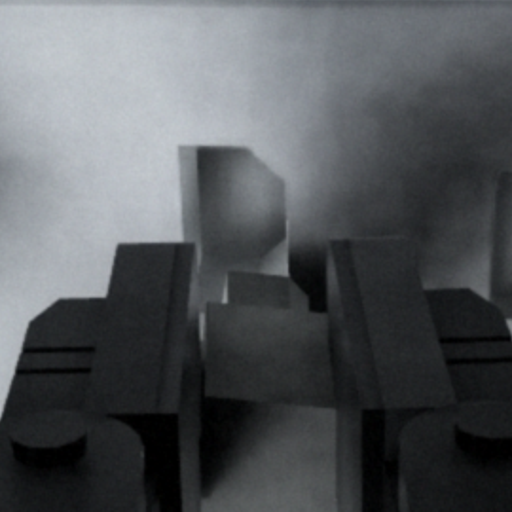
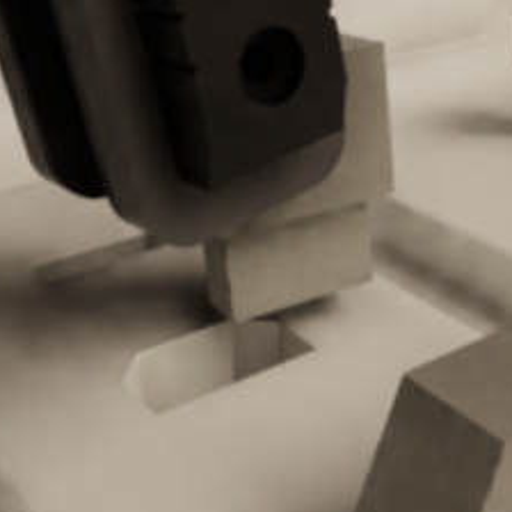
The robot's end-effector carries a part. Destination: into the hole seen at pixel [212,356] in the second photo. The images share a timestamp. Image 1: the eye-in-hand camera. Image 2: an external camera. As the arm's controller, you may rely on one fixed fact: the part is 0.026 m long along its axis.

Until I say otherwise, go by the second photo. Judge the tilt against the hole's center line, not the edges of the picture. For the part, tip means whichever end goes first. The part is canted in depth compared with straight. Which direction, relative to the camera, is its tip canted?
Toward the camera
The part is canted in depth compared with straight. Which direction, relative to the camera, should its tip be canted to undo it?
Away from the camera
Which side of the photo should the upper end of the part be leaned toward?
The right.
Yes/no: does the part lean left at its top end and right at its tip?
yes
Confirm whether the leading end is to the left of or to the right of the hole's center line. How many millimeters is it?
right, 8.0 mm
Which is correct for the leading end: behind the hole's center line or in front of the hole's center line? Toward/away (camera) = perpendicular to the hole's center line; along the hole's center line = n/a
behind
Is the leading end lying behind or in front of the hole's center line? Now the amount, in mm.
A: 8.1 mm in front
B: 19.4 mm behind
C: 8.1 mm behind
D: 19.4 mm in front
C
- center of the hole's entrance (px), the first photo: [235, 232]
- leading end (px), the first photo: [258, 346]
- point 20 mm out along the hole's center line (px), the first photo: [211, 345]
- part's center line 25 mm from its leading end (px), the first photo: [262, 497]
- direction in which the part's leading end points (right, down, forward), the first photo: [0.02, -0.51, 0.86]
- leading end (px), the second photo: [287, 288]
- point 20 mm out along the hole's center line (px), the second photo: [204, 172]
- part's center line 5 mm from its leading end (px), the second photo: [283, 244]
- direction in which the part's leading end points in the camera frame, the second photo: [0.10, 0.96, 0.26]
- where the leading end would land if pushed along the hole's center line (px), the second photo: [288, 313]
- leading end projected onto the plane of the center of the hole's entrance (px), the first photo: [261, 329]
